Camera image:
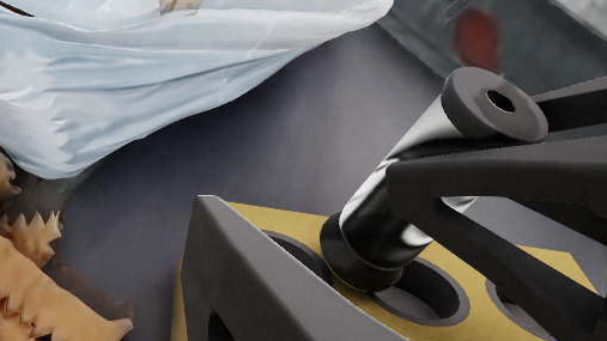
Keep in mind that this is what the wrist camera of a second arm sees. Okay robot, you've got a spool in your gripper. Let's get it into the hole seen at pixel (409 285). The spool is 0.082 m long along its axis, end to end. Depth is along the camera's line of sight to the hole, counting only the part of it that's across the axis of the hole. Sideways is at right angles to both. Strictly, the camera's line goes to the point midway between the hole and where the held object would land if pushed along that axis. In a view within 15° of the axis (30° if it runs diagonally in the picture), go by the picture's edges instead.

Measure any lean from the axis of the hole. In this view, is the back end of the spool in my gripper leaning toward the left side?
No
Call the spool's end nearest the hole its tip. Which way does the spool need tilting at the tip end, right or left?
Right
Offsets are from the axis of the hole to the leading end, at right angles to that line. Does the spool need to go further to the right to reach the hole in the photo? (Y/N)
Y
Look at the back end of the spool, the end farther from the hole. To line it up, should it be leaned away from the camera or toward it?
Away
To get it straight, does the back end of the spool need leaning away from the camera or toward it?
Away from the camera
